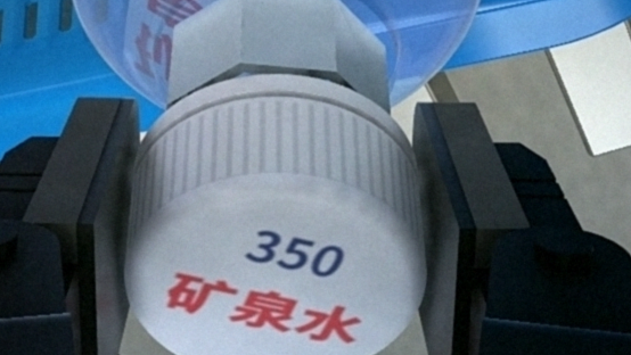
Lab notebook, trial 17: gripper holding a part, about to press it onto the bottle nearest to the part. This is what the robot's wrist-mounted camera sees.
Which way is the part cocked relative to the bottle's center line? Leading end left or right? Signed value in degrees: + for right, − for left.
0

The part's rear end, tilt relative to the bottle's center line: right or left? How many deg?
0 deg

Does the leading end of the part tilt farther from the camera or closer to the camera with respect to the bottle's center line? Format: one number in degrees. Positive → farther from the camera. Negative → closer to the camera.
+3

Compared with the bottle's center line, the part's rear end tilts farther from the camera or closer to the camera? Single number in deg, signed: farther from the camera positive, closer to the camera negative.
-3

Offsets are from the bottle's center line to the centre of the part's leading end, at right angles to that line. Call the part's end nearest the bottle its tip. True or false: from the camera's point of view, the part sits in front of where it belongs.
False

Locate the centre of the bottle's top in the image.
(275, 146)

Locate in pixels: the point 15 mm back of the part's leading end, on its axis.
(275, 278)

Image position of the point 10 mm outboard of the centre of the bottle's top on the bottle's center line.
(274, 212)

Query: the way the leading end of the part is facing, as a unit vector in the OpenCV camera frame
[-0.01, -0.63, 0.77]

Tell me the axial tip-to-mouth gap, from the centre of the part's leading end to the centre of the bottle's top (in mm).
2.2 mm

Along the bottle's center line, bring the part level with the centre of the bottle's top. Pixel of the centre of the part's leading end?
(275, 165)
